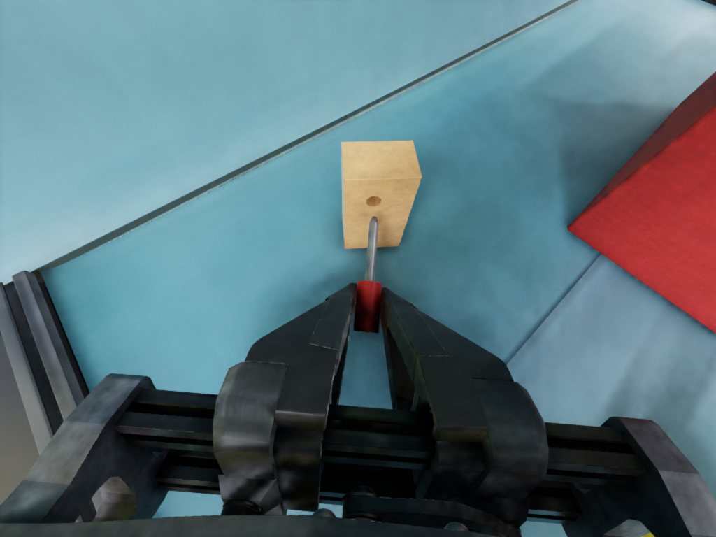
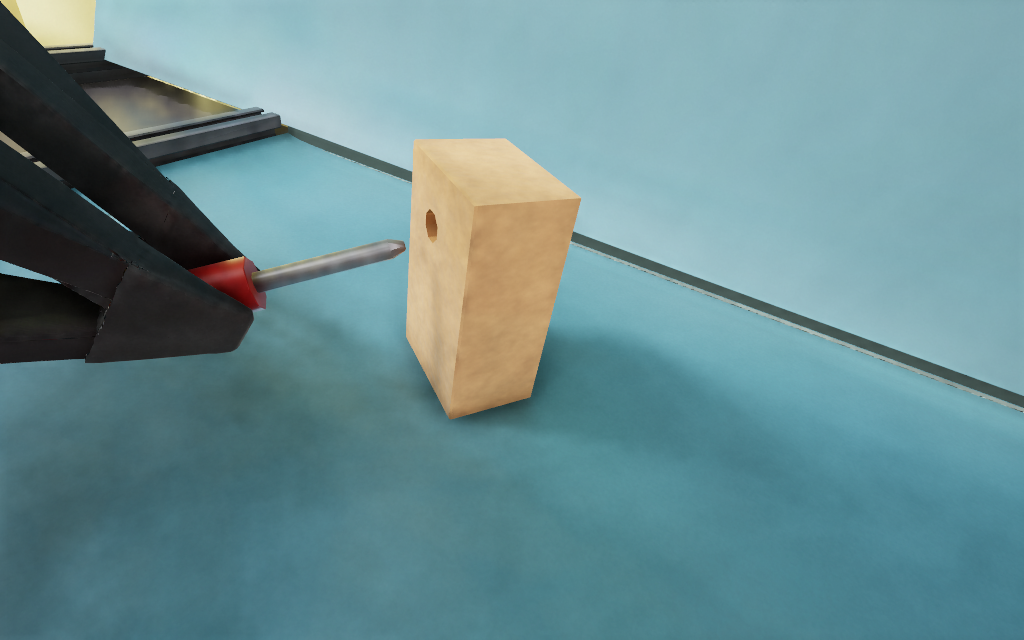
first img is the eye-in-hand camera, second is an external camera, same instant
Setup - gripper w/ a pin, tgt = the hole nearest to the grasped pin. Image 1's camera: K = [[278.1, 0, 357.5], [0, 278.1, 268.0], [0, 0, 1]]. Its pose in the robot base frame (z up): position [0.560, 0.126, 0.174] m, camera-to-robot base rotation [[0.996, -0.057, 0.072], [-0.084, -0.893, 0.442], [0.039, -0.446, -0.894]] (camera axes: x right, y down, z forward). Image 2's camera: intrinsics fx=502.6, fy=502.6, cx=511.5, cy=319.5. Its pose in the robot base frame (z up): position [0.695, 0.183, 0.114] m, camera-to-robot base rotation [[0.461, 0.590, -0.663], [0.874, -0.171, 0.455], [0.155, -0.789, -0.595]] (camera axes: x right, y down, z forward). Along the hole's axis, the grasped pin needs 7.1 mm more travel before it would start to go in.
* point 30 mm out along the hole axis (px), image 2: (311, 236)
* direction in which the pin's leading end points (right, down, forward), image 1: [0.08, -0.98, 0.20]
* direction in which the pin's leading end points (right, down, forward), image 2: [0.94, -0.28, 0.18]
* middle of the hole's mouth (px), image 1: (373, 201)
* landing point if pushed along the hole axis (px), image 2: (430, 242)
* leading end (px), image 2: (405, 245)
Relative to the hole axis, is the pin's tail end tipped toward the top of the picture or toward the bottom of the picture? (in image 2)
down
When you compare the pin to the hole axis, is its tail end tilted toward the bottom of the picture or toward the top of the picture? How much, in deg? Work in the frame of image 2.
8.4° down
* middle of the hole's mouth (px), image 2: (431, 226)
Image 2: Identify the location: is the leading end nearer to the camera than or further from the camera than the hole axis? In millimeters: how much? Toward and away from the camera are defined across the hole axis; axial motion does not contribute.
2.3 mm further
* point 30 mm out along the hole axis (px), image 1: (379, 247)
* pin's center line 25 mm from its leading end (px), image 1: (371, 259)
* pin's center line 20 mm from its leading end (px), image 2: (328, 264)
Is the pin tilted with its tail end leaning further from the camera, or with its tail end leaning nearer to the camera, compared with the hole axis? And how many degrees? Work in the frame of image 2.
15.3° further
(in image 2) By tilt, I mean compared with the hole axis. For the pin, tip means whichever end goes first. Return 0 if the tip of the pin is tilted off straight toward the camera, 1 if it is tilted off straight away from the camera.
0
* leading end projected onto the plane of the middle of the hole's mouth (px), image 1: (373, 207)
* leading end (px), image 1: (374, 216)
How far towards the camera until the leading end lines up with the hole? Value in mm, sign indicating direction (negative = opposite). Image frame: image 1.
4.8
